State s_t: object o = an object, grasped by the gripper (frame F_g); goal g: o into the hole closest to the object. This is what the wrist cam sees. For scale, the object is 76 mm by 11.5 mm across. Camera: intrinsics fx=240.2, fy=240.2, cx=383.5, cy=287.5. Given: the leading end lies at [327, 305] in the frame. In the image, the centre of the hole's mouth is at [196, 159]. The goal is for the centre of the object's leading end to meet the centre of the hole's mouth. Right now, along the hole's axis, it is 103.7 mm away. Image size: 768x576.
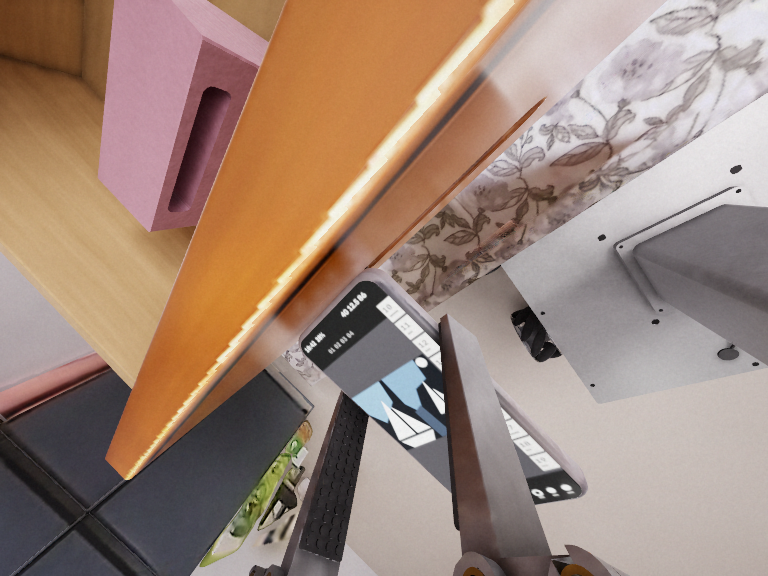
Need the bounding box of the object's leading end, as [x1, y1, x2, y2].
[294, 264, 366, 340]
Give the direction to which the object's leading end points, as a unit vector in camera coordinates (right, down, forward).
[-0.71, -0.70, -0.07]
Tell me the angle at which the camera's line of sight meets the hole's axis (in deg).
51.4°
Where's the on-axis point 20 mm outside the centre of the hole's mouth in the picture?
[222, 188]
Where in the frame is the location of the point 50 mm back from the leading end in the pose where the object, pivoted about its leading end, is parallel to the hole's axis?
[388, 372]
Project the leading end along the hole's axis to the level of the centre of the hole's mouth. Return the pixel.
[192, 157]
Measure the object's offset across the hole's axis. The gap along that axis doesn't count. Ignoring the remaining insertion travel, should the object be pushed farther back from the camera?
Yes.
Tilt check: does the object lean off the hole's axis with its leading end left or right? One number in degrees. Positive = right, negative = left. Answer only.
-3.6
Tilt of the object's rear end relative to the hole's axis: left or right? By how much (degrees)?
right, 3.6°
